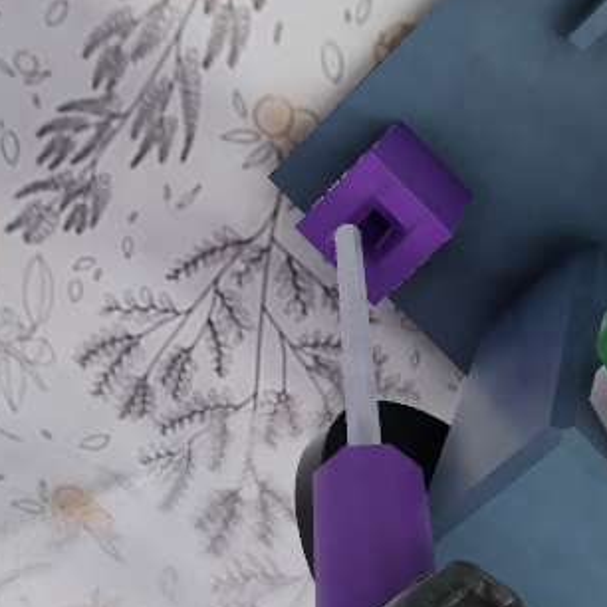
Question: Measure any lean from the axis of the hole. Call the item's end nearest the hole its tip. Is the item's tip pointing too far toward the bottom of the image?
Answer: No

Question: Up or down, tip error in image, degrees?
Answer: Up 10°

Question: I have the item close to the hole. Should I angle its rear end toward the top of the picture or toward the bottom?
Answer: Top

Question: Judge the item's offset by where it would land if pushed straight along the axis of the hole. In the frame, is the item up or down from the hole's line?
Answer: It's up from the line in the frame.

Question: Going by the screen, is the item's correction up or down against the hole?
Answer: The correction is down on the screen.

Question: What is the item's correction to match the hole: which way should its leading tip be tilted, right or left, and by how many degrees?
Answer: Right, 15 degrees

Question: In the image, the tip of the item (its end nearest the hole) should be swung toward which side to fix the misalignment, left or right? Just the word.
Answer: right

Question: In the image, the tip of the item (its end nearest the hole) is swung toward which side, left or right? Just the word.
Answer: left
